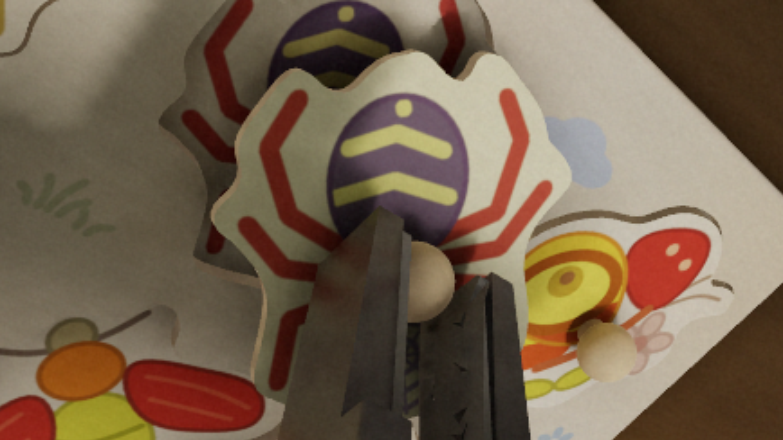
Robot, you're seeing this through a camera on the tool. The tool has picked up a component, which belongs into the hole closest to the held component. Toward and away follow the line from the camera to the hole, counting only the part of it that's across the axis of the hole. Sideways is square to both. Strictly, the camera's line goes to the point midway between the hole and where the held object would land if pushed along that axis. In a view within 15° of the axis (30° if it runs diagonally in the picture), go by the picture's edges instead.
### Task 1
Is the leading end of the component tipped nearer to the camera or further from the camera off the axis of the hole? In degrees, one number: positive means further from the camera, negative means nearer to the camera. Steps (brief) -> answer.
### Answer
Leading end at (396, 237)
10 mm back along its center line: (416, 254)
If it were straight, that would be at (417, 273)
The difference has a component of 14.8 px nearer to the camera
At about 4.72 px/mm, that's 14.8 / 4.72 = 3.1 mm
Its tail end leans asin(3.1 / 10) = 18° that way, so its leading end points further from the camera
Final answer: 18
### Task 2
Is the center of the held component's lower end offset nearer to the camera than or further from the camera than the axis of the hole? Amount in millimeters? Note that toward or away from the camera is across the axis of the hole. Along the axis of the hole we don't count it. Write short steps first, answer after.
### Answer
Leading end at (396, 237), hole at (343, 142)
Gap along the axis ≈ 17.4 mm
Pushed straight in, it lands at (364, 180)
Its miss has a component of 43.2 px further from the camera
Scale that way ≈ 4.71 px/mm
Offset = 43.2 / 4.71 = 9.2 mm
Final answer: 9.2 mm further
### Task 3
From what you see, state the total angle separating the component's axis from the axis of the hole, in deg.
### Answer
20
